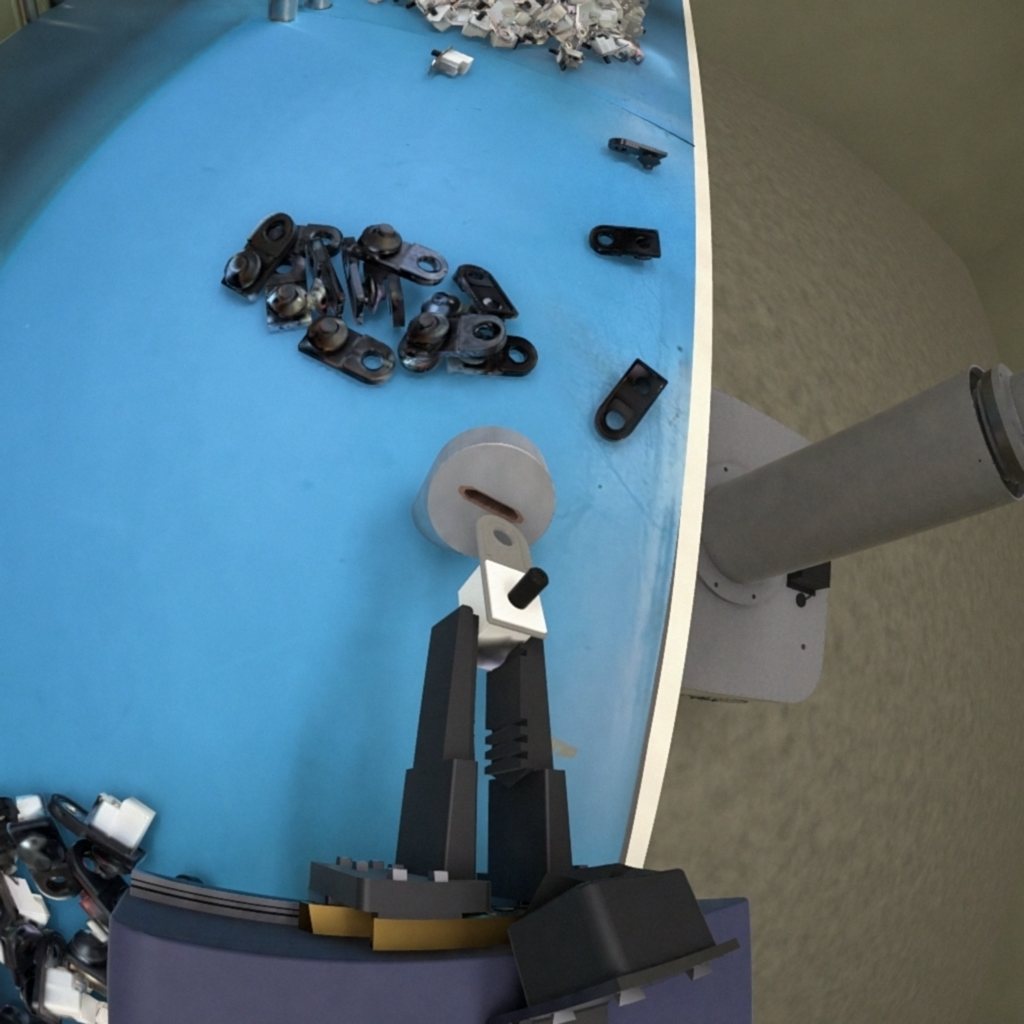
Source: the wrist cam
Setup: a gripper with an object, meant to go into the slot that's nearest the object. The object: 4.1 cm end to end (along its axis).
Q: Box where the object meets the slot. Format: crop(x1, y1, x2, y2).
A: crop(370, 440, 590, 660)
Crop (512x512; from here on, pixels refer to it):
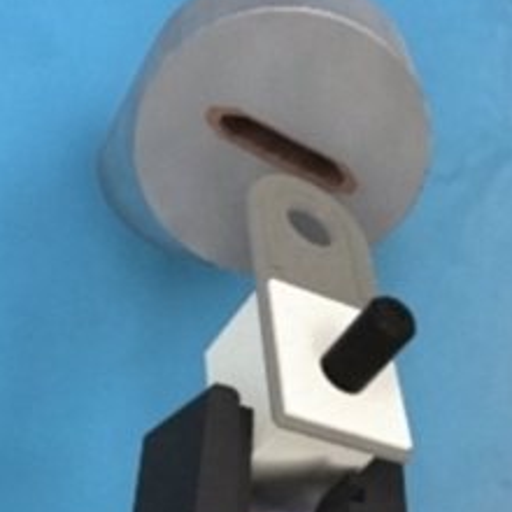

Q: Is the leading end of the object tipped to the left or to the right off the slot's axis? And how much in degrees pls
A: left, 2°

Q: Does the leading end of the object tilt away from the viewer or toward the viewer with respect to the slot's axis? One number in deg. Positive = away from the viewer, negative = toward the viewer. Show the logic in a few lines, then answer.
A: If it were straight, the object would be seen about 27° from end-on
It's seen about 41° from end-on
Its tail end leans 41 - 27 = 14° away from the viewer, so its leading end points toward the viewer
=> -14
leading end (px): (301, 182)
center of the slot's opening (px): (282, 151)
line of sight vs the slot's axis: 26°
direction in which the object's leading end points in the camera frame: [-0.13, -0.64, 0.76]
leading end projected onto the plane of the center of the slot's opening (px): (297, 148)
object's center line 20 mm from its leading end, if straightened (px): (310, 265)
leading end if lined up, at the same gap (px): (285, 184)
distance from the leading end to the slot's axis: 2.0 mm
